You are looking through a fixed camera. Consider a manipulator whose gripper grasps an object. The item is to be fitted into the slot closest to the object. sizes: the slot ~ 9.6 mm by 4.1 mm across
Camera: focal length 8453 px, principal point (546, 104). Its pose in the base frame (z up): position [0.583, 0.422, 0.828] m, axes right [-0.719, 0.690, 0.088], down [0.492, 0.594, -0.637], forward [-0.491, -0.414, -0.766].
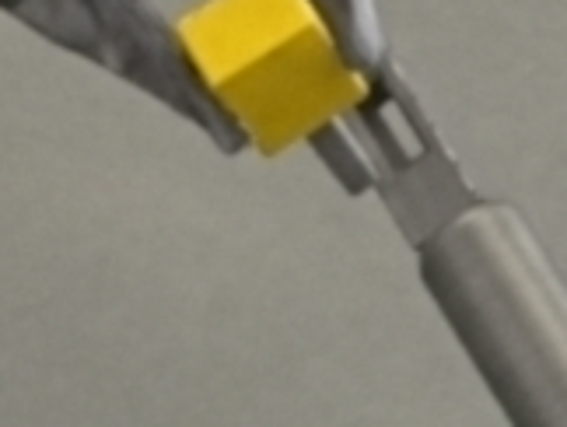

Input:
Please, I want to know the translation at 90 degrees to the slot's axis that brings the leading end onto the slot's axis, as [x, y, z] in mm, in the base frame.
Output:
[-2.1, -9.0, 1.9]
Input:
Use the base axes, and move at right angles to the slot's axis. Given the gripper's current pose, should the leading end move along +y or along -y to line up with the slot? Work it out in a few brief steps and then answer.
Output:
Move down in the image ≈ -5.8 mm, along [0.69, 0.36, -0.62]
Move farther from the camera ≈ 7.4 mm, along [0.27, -0.93, -0.24]
y: -5.8 × 0.36 + 7.4 × -0.93 = -9.0 mm
Final answer: -y
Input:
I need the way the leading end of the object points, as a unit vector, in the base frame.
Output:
[-0.45, -0.06, -0.89]
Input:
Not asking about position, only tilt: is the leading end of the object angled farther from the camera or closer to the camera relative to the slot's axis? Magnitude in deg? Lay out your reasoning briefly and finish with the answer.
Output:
Leading end at (358, 175)
30 mm back along its center line: (288, 82)
If it were straight, that would be at (223, 133)
The difference has a component of 40.8 px closer to the camera
At about 9.1 px/mm, that's 40.8 / 9.1 = 4.5 mm
Its back end leans asin(4.5 / 30) = 9° that way, so its leading end points farther from the camera
Final answer: Farther, 9°
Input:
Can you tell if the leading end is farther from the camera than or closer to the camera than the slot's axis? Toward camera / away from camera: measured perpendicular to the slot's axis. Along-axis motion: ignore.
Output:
Closer
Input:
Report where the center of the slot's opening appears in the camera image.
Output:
(382, 123)
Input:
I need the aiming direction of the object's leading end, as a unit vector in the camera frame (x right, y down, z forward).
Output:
[0.20, 0.31, 0.93]
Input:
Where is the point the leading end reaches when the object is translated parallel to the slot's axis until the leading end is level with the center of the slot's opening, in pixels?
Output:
(426, 197)
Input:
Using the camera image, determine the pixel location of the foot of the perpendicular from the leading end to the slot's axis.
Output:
(313, 100)
